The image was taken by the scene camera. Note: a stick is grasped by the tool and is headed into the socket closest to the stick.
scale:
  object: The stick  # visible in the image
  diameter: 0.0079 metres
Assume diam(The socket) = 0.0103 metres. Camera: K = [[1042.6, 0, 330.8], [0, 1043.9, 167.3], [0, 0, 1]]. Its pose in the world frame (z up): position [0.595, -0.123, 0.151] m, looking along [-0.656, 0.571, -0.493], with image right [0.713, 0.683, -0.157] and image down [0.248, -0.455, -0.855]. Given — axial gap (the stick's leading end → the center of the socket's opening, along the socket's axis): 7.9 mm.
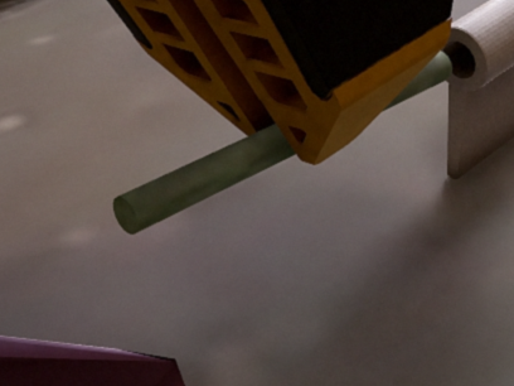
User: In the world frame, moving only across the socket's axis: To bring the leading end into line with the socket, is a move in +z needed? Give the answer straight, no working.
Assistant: no
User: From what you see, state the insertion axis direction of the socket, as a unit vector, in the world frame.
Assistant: [0.00, 1.00, 0.00]
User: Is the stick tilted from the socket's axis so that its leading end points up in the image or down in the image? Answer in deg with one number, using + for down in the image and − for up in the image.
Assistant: +5
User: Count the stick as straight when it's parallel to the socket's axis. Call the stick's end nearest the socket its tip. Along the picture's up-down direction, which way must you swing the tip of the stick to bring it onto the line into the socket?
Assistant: Upward
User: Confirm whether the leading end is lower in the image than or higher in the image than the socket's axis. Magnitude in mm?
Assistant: higher, 1.5 mm
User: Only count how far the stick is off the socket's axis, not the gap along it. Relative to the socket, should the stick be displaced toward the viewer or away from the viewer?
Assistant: Away from the viewer
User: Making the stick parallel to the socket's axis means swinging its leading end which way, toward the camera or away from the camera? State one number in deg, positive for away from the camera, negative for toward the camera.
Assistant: -4
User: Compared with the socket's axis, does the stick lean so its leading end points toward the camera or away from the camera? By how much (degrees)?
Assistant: away, 4°
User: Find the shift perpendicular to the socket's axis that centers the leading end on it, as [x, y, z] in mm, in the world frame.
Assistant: [-0.3, 0.0, -2.0]
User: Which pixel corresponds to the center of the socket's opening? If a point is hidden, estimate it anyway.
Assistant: [459, 60]
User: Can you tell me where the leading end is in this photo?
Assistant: [439, 65]
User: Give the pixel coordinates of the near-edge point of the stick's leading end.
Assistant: [449, 59]
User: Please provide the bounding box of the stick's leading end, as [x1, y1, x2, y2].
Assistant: [427, 50, 452, 80]
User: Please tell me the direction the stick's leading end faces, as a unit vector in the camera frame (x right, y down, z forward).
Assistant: [0.69, -0.36, 0.62]
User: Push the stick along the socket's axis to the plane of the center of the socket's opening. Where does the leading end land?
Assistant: [459, 53]
